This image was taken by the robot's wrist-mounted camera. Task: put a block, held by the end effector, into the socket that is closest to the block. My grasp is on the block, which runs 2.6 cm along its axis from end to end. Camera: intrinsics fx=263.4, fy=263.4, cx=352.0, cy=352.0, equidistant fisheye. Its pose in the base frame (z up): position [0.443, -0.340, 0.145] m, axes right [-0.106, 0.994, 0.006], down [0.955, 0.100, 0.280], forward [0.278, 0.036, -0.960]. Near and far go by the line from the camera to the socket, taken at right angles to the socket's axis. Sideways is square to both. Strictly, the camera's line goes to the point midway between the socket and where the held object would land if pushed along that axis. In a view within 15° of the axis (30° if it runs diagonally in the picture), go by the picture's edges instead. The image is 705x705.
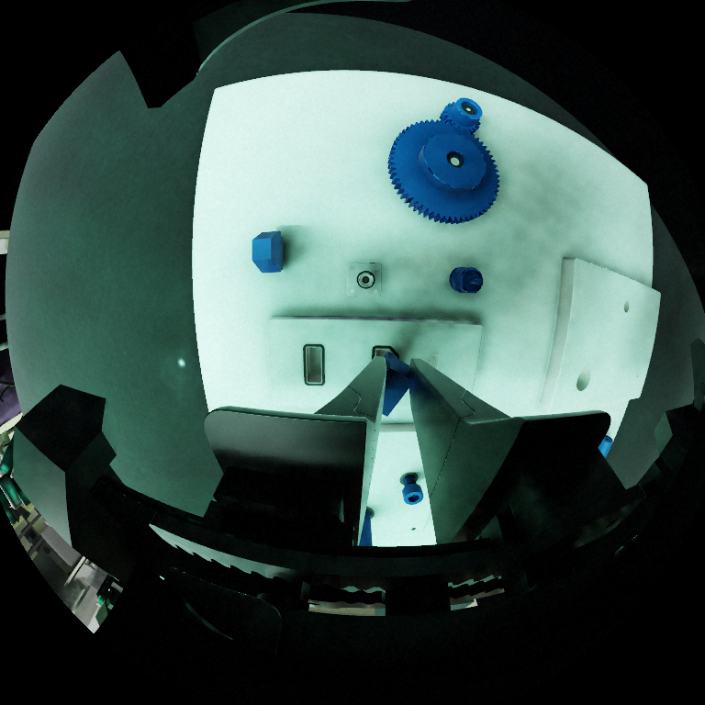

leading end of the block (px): (385,367)
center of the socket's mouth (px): (384,366)
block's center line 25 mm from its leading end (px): (388,392)
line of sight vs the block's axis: 25°
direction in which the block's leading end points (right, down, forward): [0.06, -0.37, 0.93]
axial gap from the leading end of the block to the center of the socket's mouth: 0.29 cm
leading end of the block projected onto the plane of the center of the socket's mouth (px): (384,365)
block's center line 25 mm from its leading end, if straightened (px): (392,387)

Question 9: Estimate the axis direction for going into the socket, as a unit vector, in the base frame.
[0.00, 0.00, -1.00]

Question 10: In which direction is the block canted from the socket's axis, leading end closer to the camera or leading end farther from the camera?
closer

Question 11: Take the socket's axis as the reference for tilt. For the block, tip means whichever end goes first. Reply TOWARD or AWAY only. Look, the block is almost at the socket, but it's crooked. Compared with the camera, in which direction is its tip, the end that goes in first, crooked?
TOWARD

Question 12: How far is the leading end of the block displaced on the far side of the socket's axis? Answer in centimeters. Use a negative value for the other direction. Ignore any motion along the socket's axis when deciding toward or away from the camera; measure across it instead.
-0.05

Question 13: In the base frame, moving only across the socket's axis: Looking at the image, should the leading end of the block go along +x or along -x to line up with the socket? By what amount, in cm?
+x, 0.05 cm

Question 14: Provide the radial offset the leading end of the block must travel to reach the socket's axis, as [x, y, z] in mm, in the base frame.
[0.5, 0.1, 0.0]

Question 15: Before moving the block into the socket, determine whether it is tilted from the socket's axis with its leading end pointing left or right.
right

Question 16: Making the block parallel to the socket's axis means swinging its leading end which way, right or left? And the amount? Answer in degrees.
left, 6°
